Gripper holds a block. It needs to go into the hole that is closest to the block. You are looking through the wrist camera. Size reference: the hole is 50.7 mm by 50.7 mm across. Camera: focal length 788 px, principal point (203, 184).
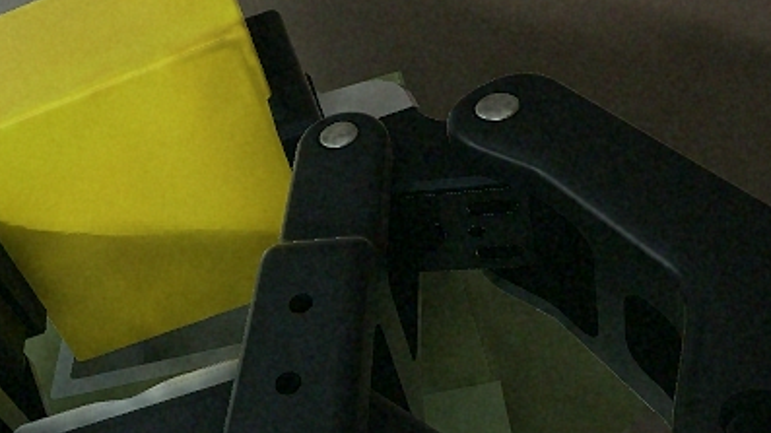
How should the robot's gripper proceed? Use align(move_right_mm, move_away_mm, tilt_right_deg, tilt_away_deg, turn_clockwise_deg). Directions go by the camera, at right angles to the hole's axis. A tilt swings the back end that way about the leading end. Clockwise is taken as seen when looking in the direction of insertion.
align(-0.4, 0.5, -1, -3, 9)

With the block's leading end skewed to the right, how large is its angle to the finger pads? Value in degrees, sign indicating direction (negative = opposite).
0

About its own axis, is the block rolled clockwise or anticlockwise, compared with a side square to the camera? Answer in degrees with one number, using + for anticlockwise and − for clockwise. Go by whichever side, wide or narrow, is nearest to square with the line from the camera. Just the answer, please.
-11

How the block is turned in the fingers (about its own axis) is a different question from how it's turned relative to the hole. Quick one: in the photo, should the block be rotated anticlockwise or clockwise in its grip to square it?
It should be rotated clockwise in its grip.

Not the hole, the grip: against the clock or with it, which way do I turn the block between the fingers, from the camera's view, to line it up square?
with
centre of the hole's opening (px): (200, 254)
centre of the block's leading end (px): (193, 236)
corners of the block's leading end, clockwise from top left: (85, 208), (285, 133), (338, 275), (78, 365)
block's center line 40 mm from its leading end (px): (110, 68)
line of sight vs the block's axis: 54°
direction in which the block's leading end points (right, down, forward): [0.35, 0.76, 0.55]
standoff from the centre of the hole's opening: 5.3 mm
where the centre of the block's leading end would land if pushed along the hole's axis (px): (202, 254)
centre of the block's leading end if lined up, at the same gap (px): (190, 236)
